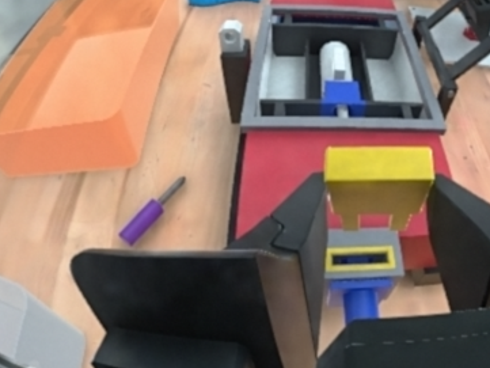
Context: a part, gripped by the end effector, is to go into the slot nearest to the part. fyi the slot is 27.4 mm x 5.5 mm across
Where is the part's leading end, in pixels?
x=374, y=229
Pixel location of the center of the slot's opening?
x=360, y=258
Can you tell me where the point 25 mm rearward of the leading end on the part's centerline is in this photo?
x=375, y=208
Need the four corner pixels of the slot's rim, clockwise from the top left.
x=331, y=253, x=387, y=251, x=389, y=263, x=331, y=265
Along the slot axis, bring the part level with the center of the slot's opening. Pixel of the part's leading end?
x=364, y=255
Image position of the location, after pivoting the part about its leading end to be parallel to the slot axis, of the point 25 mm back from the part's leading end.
x=385, y=198
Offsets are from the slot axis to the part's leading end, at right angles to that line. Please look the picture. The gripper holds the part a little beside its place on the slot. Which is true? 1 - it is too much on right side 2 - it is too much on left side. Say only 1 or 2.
1
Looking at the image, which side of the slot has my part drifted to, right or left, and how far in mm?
Right, 1.5 mm
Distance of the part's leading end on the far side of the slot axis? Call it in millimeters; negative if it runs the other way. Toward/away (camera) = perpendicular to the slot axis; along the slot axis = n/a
2.5
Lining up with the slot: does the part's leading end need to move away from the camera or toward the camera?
Toward
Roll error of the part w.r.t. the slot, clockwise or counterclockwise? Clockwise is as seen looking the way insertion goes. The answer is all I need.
Clockwise
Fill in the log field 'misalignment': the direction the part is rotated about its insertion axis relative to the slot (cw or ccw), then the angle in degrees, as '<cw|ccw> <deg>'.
cw 5.2
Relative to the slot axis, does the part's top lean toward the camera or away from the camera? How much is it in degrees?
12.1° toward
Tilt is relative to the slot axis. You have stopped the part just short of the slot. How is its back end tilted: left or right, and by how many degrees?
Left, 4.6°
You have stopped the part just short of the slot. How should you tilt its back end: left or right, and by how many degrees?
Right, 4.6°
